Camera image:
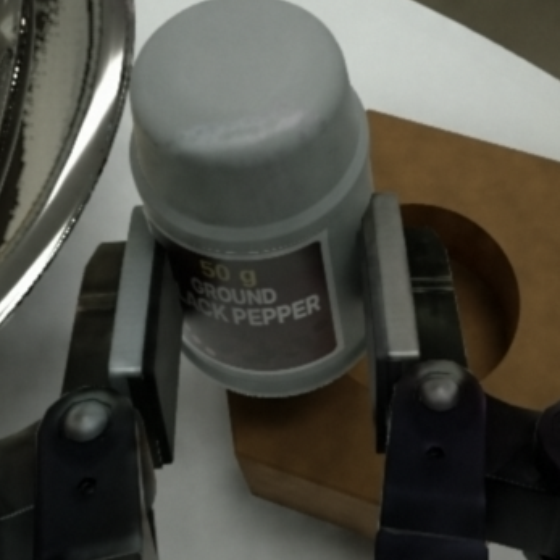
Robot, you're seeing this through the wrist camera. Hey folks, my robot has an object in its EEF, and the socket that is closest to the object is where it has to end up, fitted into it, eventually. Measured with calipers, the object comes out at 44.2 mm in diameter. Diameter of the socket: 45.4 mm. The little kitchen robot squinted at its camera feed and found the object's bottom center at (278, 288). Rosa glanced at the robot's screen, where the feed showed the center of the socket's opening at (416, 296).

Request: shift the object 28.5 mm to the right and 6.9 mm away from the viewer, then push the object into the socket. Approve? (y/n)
No. Swing the object's rear end 4 deg toward the viewer, pivoting on its bottom. Then make that move, and guide it straight in.
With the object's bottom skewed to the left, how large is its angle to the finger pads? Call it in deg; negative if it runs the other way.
-2
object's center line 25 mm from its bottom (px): (266, 222)
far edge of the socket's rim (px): (409, 203)
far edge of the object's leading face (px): (279, 192)
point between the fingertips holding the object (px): (266, 241)
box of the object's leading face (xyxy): [166, 192, 390, 399]
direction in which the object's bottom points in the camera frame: [0.03, 0.63, 0.78]
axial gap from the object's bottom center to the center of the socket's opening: 23.6 mm
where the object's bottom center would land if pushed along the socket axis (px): (286, 331)
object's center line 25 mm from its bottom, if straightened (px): (267, 232)
